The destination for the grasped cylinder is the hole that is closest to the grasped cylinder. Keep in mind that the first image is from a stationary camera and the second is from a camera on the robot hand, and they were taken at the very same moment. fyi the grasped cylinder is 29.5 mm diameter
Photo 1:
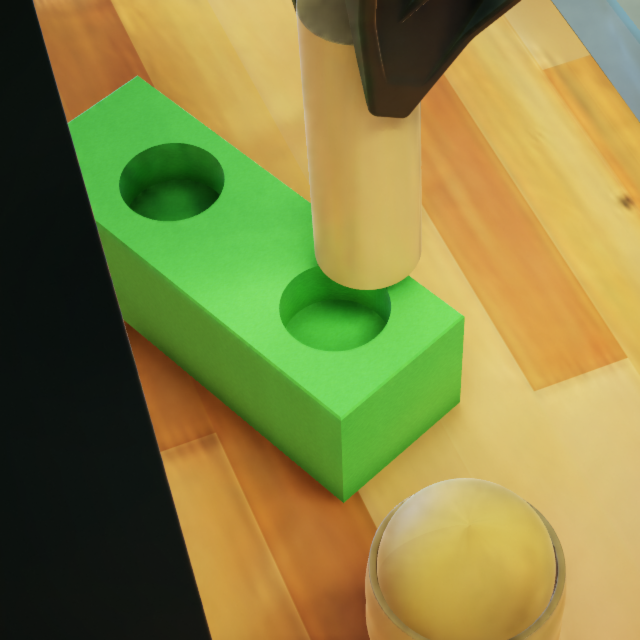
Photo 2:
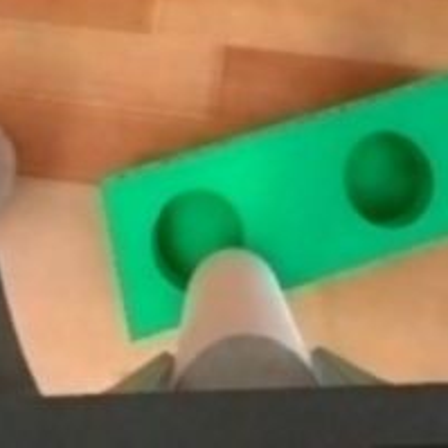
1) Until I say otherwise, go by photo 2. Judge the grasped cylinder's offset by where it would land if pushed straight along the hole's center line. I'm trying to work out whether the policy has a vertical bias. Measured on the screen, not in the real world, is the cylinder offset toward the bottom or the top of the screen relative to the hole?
Bottom
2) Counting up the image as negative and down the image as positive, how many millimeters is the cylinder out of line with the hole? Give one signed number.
+17.0 mm
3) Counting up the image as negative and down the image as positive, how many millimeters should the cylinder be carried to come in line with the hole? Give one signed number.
-17.0 mm
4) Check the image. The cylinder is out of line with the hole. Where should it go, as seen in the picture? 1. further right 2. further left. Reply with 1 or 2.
2
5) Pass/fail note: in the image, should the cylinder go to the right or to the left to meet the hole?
To the left
